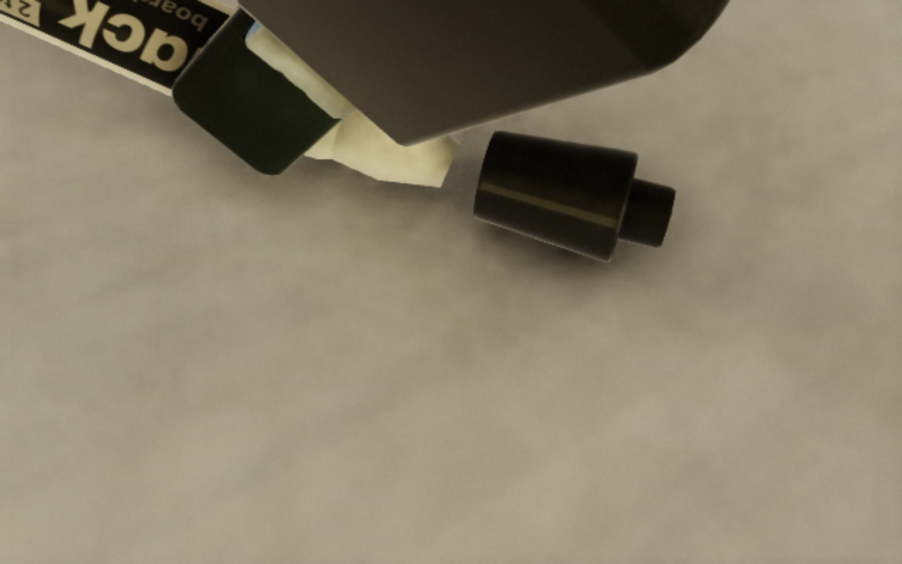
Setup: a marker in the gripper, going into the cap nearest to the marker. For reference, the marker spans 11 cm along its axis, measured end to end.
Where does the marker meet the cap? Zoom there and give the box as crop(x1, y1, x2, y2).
crop(340, 50, 580, 290)
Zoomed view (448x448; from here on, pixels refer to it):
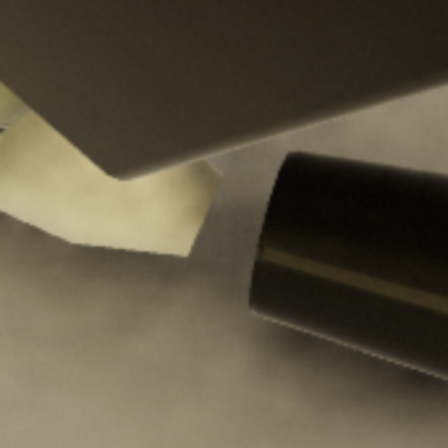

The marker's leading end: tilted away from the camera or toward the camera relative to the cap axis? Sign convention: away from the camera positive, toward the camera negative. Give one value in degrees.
9.3

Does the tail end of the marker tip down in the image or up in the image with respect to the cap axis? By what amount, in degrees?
10.6° up

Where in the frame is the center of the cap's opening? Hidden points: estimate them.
[275, 232]

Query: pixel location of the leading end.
[205, 215]

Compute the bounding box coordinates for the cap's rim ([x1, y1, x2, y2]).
[253, 153, 296, 311]

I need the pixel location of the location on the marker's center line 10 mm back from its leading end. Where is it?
[104, 169]

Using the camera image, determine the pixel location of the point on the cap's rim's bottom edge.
[255, 312]

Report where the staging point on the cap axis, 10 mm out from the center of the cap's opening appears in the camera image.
[167, 205]

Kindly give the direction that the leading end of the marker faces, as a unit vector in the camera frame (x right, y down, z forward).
[0.91, 0.41, 0.05]

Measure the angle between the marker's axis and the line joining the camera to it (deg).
89.6

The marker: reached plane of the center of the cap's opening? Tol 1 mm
No

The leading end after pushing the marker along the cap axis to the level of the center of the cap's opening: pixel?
[278, 233]
